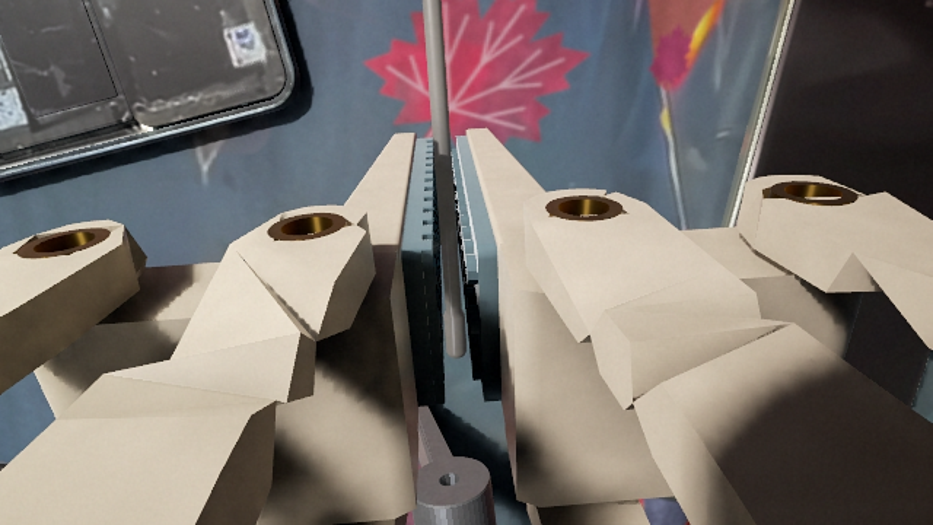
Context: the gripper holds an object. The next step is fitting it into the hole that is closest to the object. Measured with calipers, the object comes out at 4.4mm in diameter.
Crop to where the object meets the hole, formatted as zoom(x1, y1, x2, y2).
zoom(290, 135, 680, 525)
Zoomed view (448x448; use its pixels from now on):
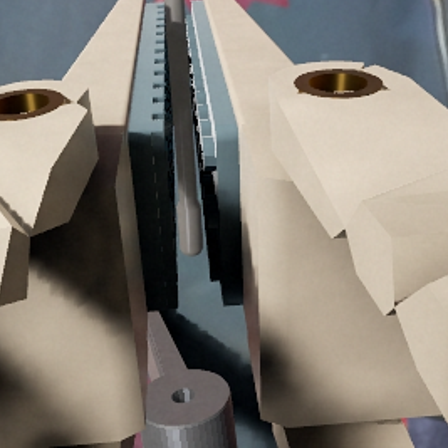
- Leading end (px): (192, 251)
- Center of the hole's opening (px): (183, 395)
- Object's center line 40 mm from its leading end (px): (176, 31)
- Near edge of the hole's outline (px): (184, 402)
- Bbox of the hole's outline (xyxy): [171, 388, 195, 403]
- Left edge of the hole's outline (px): (171, 397)
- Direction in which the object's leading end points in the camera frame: [0.06, 0.96, 0.28]
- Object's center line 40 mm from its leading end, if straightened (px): (162, 31)
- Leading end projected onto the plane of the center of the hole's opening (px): (214, 422)

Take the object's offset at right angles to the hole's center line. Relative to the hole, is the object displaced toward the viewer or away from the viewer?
Toward the viewer

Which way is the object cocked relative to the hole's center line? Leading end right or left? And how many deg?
Left, 3°

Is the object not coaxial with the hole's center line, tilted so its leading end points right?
No

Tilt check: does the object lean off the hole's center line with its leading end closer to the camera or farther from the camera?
Farther

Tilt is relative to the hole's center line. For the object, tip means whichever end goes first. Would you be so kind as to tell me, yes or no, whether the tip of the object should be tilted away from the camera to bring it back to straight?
No
